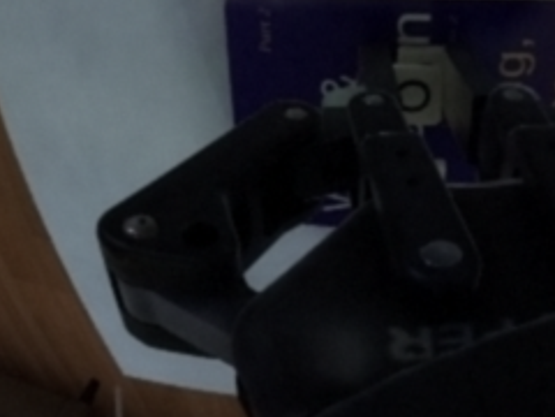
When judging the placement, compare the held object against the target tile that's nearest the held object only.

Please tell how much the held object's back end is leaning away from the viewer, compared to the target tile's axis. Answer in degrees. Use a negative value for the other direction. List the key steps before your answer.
Leading end at (410, 93)
10 mm back along its center line: (415, 100)
If it were straight, that would be at (411, 109)
The difference has a component of 7.4 px toward the viewer
At about 2.79 px/mm, that's 7.4 / 2.79 = 2.7 mm
Its back end leans asin(2.7 / 10) = 16° that way, so its leading end points away from the viewer
Answer: -16
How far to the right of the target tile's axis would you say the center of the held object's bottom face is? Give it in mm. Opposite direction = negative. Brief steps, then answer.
Leading end at (410, 93), target tile at (425, 76)
Gap along the axis ≈ 9.2 mm
Pushed straight on, it lands at (409, 80)
Its miss has a component of 16.5 px to the left
Scale that way ≈ 2.96 px/mm
Offset = 16.5 / 2.96 = 5.6 mm
Answer: -5.6
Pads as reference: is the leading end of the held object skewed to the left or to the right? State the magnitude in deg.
Can't tell exactly from this view: probably between 15° left and 26° right. A closer look or another angle would help.
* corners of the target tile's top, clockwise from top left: (398, 49), (456, 51), (451, 101), (395, 100)
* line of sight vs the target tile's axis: 28°
